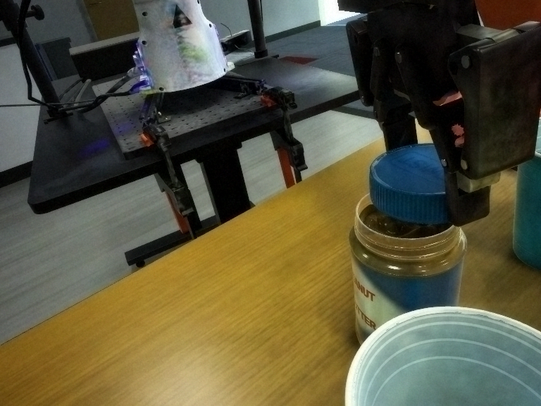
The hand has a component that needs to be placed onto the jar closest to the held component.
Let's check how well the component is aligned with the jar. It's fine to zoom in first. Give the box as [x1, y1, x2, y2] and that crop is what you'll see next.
[300, 60, 520, 280]
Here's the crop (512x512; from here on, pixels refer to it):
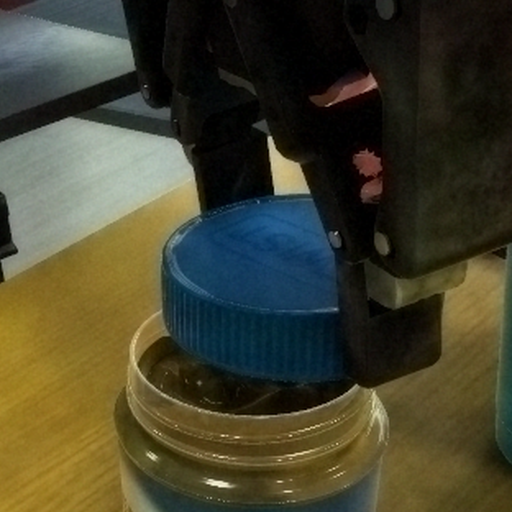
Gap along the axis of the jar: 5 mm
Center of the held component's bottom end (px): (294, 308)
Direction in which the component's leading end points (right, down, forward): [0.18, 0.84, 0.51]
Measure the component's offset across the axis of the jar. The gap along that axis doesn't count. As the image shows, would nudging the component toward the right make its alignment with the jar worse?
Yes
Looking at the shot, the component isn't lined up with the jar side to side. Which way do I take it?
Left
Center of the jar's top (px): (246, 347)
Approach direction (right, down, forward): [0.17, 0.84, 0.52]
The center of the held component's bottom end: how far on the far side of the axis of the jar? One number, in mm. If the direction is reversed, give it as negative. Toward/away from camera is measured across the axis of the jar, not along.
+14
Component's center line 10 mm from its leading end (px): (295, 277)
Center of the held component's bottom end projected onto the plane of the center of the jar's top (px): (294, 322)
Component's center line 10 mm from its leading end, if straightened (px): (296, 277)
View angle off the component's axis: 59.1°
